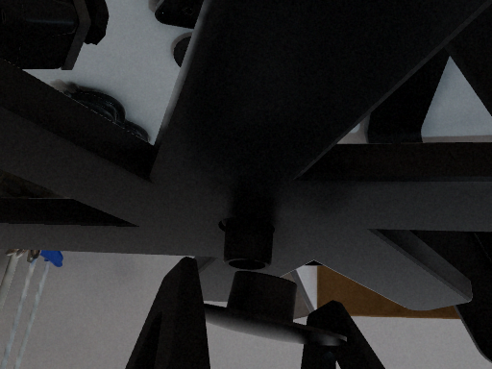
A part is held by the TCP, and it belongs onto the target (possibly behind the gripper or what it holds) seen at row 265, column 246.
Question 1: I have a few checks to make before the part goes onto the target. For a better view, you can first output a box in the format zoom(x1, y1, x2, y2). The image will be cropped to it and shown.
zoom(180, 189, 360, 369)
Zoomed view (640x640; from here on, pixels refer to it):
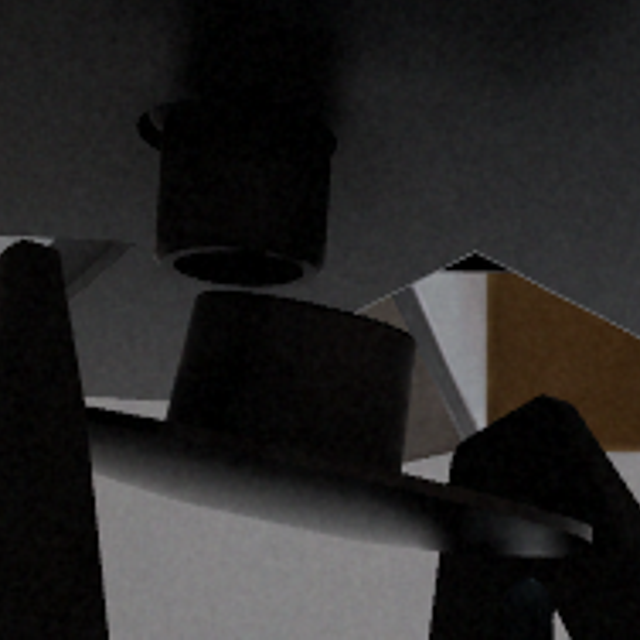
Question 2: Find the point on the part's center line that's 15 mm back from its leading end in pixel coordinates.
(271, 501)
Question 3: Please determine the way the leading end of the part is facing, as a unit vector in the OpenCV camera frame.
[0.21, -0.92, 0.32]
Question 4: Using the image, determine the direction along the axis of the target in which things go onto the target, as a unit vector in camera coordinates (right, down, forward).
[0.08, -0.90, 0.42]
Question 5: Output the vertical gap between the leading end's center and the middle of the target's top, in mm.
4.4 mm
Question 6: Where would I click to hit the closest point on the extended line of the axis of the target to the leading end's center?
(234, 319)
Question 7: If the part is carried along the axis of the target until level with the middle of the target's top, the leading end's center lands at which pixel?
(309, 266)
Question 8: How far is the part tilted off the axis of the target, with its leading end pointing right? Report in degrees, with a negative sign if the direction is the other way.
8
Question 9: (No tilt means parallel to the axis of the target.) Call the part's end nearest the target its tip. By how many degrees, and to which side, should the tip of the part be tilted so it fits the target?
8° to the left
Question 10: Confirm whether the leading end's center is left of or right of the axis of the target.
right
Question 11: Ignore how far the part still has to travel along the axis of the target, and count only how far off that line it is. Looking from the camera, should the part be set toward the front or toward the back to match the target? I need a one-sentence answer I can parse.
It should be set toward the back.
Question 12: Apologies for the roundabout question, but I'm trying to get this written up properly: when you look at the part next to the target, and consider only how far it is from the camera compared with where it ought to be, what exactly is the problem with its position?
It's too close to the camera
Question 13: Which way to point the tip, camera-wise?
Away from the camera.
